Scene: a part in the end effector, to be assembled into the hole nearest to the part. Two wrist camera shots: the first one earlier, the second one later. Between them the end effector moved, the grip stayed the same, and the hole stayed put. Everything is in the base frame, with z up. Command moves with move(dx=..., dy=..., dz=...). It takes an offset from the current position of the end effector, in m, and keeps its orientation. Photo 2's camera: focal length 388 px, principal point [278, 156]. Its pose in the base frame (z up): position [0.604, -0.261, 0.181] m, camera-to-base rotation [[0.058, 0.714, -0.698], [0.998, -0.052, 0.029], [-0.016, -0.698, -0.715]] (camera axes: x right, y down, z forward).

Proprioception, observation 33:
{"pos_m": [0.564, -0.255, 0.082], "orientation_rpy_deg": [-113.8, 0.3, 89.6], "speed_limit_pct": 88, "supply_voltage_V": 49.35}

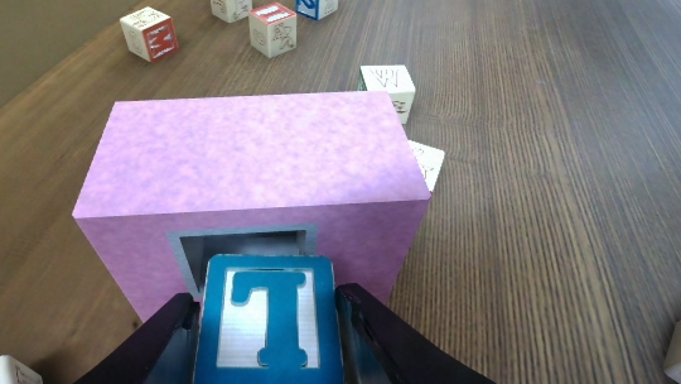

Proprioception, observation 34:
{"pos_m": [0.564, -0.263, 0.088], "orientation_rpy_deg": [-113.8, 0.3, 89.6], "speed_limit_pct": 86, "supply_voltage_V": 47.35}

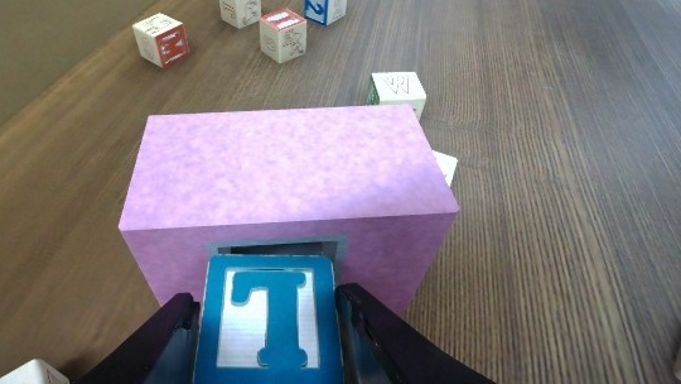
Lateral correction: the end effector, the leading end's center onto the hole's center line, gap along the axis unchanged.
move(dx=0.000, dy=0.003, dz=-0.002)

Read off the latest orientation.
[-113.8, 0.3, 89.6]
